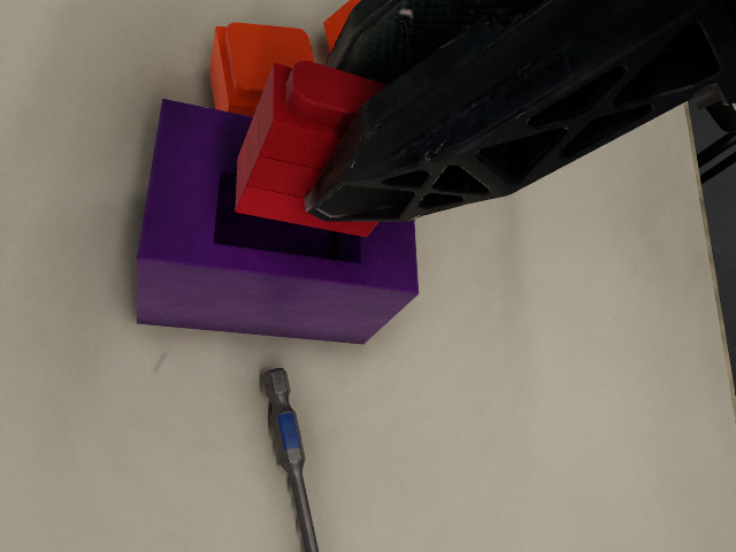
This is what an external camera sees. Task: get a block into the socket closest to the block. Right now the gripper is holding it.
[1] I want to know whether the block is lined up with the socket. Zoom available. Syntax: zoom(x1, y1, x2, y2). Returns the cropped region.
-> zoom(150, 50, 450, 350)
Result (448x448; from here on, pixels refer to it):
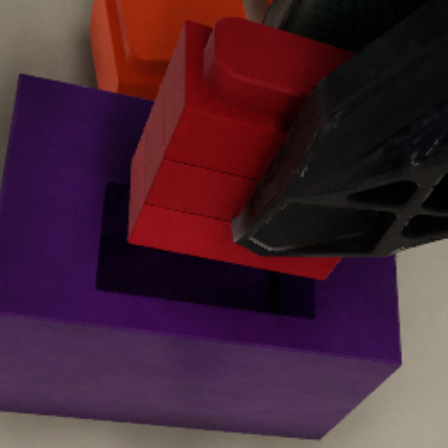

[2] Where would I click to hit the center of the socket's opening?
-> [211, 251]

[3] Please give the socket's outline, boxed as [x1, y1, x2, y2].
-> [95, 181, 315, 319]

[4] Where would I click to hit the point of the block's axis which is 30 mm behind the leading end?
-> [306, 86]

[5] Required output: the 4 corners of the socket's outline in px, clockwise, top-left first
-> [105, 181], [313, 217], [315, 319], [95, 289]

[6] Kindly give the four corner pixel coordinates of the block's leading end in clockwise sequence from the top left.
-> [131, 161], [318, 203], [324, 281], [127, 243]

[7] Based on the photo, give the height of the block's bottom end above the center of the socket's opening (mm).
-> 9.3 mm

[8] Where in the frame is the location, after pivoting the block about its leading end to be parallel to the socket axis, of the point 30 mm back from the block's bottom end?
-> [287, 100]

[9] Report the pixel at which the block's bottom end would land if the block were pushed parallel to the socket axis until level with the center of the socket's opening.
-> [216, 251]

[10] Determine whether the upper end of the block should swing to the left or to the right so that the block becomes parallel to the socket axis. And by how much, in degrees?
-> left, 3°

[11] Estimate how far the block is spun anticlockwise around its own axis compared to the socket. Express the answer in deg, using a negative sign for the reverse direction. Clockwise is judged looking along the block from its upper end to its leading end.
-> 1

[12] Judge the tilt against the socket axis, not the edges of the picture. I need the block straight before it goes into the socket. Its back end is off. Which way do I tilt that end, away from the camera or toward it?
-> Toward the camera.

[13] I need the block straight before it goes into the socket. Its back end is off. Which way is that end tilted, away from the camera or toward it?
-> Away from the camera.

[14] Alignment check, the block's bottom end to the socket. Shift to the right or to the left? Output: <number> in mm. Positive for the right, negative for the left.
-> -0.7

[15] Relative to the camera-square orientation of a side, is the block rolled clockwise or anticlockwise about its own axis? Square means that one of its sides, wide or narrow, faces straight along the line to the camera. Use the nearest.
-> anticlockwise

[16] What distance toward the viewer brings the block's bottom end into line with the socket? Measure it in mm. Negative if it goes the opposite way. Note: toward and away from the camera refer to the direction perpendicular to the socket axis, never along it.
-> 0.3
